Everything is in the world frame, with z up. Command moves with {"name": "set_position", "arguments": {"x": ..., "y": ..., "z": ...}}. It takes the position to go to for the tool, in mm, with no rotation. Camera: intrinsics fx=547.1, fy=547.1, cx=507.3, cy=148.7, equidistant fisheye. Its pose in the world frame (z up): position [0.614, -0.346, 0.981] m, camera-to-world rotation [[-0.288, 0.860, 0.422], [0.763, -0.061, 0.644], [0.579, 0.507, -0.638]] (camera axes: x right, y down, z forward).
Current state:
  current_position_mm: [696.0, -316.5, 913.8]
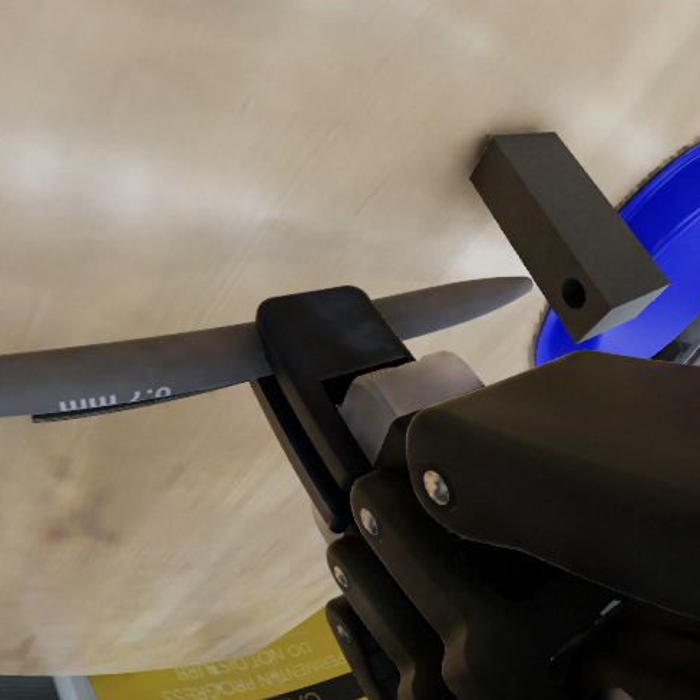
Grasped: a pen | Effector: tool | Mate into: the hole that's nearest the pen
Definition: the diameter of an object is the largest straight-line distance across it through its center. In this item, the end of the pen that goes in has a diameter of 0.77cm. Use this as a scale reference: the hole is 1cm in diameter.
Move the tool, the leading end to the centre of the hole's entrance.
{"name": "set_position", "arguments": {"x": 706.3, "y": -294.2, "z": 914.5}}
